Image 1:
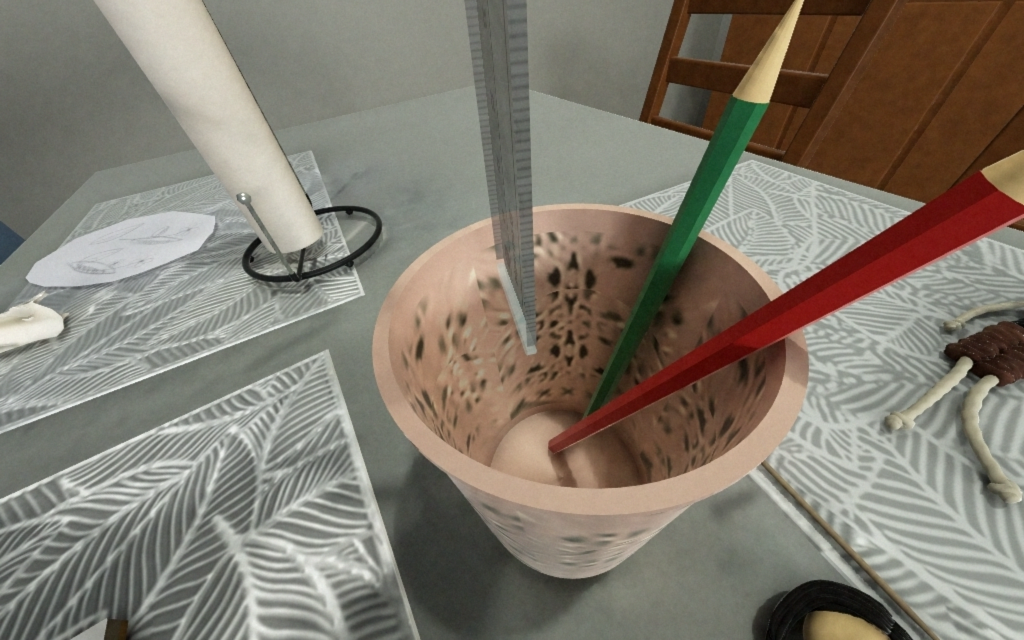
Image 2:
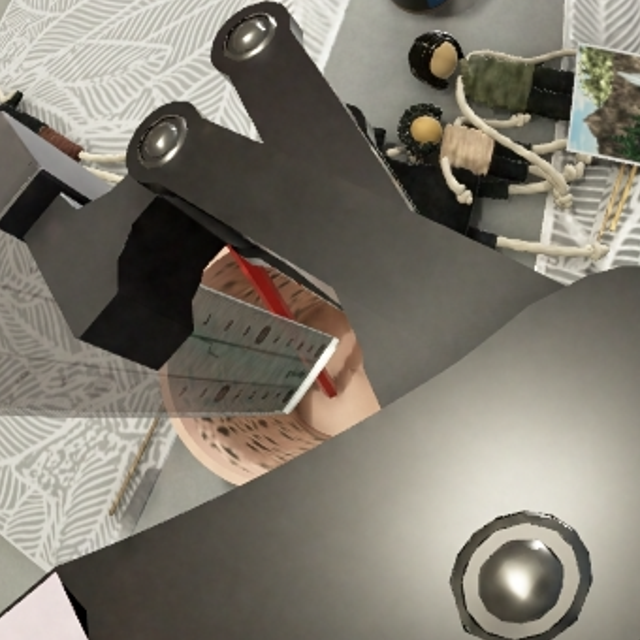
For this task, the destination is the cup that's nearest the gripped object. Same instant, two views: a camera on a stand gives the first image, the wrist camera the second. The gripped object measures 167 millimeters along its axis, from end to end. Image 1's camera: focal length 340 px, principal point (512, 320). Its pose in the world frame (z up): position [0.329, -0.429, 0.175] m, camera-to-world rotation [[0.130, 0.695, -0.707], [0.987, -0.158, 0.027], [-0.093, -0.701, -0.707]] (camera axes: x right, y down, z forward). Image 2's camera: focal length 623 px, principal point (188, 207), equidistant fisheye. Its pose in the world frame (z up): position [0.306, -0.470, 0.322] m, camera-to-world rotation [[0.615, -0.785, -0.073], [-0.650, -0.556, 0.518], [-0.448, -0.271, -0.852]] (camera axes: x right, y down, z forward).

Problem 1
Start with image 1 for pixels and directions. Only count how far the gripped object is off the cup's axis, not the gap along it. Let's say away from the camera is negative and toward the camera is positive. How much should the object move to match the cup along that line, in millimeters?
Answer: -6 mm
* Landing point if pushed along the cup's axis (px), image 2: (314, 376)
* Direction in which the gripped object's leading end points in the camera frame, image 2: [0.46, 0.29, 0.84]
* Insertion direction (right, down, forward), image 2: [0.45, 0.27, 0.85]

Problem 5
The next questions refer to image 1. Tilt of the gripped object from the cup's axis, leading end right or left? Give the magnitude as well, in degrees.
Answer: 1 degree left

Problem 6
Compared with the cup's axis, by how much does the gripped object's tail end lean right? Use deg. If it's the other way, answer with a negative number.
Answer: 1
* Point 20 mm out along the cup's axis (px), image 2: (258, 355)
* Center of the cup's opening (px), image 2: (279, 358)
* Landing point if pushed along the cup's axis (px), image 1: (515, 316)
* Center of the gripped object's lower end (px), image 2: (313, 376)
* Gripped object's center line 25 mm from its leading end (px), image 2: (289, 373)
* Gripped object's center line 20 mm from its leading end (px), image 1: (507, 232)
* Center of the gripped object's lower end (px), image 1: (514, 310)
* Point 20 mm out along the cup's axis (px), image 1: (573, 220)
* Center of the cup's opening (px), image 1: (570, 296)
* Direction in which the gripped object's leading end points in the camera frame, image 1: [0.07, 0.70, 0.71]

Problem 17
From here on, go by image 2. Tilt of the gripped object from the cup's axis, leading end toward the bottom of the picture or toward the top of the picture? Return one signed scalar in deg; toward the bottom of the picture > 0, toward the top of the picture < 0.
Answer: 1

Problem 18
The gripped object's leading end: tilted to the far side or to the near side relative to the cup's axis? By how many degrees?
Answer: 1 degree to the near side
